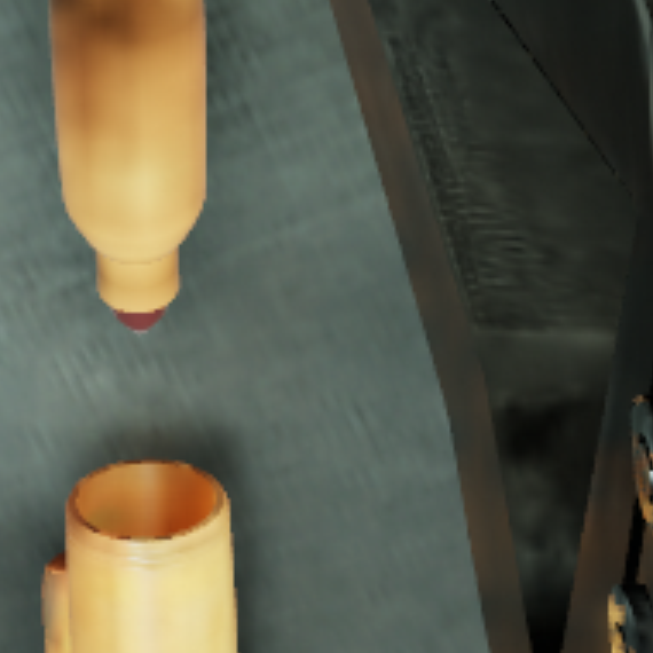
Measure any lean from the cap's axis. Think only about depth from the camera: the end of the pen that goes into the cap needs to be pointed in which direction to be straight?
Toward the camera
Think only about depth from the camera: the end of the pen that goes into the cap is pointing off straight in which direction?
Away from the camera
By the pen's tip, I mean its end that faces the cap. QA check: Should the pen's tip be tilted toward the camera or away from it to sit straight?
The tip should be tilted 18° toward the camera.
